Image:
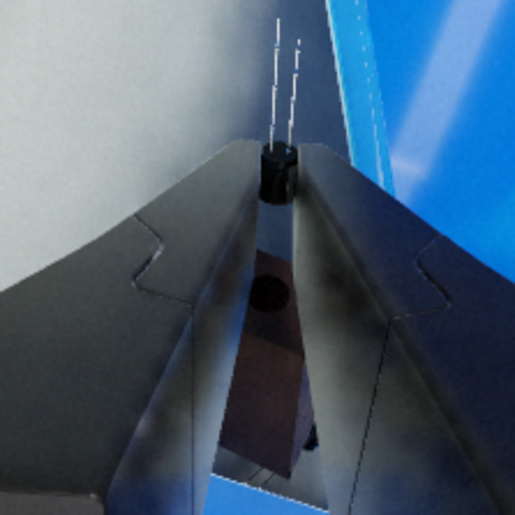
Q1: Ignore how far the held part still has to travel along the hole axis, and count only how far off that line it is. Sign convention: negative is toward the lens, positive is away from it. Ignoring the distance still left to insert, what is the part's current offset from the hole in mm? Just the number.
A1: 1.5

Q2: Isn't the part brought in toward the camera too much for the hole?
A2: No

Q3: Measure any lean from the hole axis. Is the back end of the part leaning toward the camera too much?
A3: No
